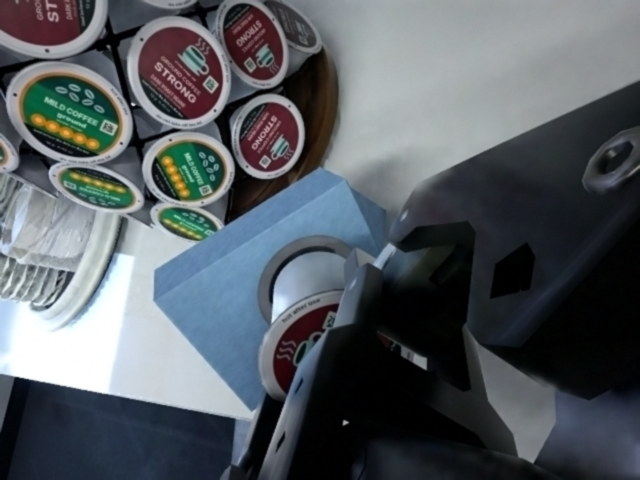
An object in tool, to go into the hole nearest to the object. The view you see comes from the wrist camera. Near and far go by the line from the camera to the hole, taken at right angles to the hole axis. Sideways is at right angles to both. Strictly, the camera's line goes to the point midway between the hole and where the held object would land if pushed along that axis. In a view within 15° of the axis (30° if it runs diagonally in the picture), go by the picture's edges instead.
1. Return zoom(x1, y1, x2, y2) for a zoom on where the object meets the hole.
zoom(230, 160, 410, 340)
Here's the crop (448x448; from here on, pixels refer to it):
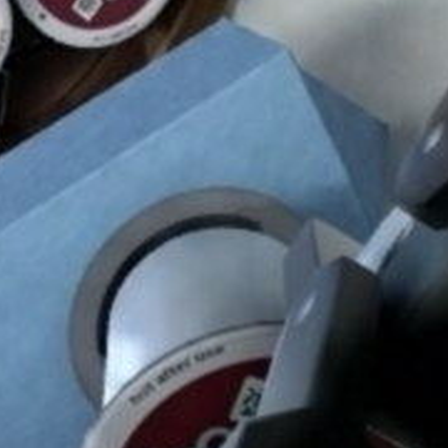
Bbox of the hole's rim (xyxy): [96, 214, 308, 421]
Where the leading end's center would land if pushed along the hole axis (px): (202, 305)
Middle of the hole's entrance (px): (206, 320)

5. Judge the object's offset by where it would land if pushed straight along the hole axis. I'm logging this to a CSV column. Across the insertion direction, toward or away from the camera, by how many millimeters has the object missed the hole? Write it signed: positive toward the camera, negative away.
3.1

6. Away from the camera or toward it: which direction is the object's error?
Toward the camera.
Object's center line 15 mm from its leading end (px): (231, 371)

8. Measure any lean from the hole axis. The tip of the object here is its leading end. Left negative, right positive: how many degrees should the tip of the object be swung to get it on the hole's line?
-11°

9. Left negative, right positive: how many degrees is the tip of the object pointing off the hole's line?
11°
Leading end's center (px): (217, 322)
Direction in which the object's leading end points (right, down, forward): [-0.15, -0.38, 0.91]
